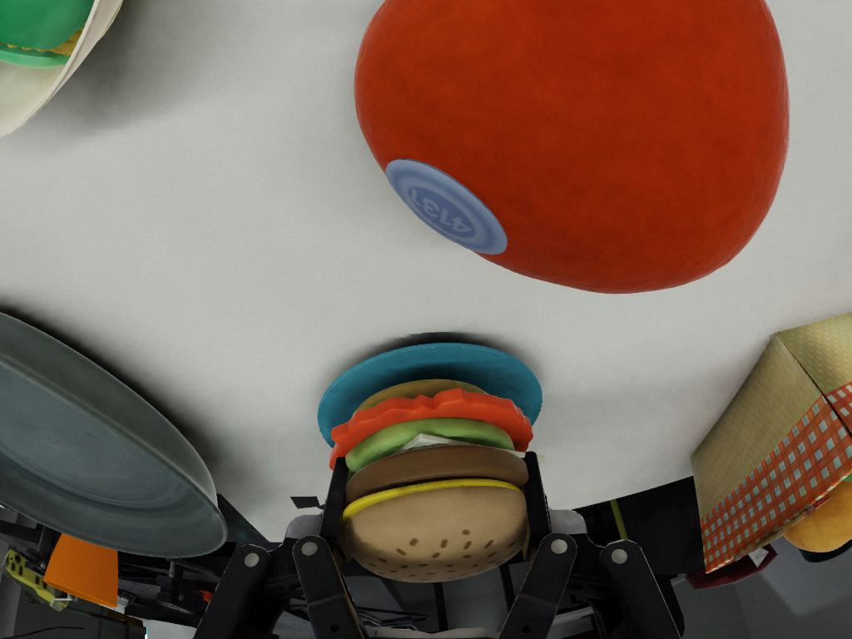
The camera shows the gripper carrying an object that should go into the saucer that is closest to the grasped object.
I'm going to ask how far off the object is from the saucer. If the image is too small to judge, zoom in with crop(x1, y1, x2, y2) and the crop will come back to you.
crop(280, 189, 730, 639)
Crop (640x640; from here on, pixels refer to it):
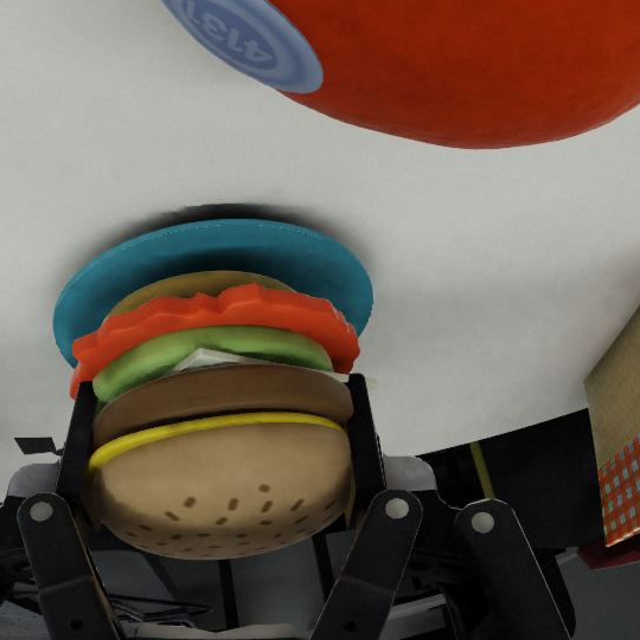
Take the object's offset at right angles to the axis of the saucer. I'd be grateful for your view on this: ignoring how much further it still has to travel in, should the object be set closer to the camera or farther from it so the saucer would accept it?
farther
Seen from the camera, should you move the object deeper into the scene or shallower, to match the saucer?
Deeper
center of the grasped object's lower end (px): [205, 328]
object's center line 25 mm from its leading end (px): [214, 405]
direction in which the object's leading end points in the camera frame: [-0.10, -0.69, 0.72]
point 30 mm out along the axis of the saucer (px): [231, 420]
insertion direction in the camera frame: [-0.11, -0.68, 0.73]
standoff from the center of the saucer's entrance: 3.2 mm
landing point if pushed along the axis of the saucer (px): [204, 319]
